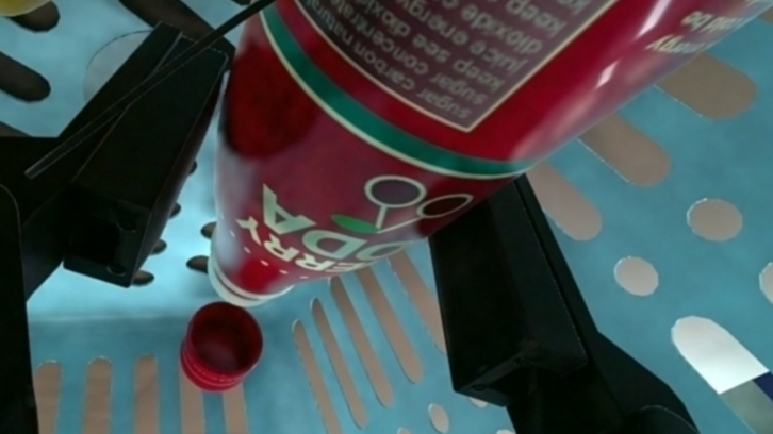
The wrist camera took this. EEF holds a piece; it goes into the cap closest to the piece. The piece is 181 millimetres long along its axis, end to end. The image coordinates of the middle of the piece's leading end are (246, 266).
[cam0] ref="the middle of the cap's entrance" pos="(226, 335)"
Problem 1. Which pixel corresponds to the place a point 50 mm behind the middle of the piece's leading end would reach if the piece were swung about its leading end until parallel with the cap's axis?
(298, 169)
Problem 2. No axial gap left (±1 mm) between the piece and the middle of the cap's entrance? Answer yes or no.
no
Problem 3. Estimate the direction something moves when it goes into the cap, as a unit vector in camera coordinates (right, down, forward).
[-0.37, 0.75, 0.55]
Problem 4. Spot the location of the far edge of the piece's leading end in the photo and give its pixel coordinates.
(264, 236)
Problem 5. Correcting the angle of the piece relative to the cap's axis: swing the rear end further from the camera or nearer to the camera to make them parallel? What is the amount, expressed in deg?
further, 18°
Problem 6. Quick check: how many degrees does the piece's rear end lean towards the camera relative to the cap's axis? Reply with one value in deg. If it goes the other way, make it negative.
18
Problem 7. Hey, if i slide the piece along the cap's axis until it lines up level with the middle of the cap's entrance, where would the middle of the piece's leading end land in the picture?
(217, 322)
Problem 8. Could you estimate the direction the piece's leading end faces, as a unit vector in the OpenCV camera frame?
[-0.32, 0.53, 0.78]
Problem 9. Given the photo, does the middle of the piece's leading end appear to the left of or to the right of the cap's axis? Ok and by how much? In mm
left, 6.0 mm
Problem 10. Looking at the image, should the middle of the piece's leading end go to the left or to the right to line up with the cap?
right
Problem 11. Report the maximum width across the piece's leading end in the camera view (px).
78 px
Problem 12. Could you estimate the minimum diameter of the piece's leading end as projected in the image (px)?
74 px
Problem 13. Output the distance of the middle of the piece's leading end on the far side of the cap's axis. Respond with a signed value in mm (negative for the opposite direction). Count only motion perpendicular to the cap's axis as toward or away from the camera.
3.3
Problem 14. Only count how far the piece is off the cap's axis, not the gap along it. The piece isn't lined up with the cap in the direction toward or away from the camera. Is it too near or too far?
Too far
